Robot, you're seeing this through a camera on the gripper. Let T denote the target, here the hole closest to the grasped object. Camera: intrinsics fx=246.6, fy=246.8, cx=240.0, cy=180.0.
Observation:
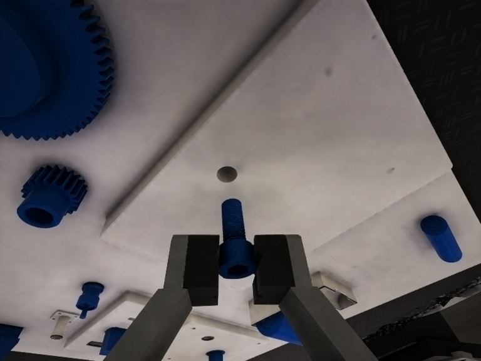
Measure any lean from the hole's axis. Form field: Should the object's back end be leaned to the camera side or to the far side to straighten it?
The back end should be leaned 3° to the camera side.
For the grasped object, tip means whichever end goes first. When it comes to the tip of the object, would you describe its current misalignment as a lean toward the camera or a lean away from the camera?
Toward
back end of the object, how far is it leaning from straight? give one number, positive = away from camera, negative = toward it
+3°
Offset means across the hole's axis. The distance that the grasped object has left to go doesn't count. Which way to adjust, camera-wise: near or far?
Near.
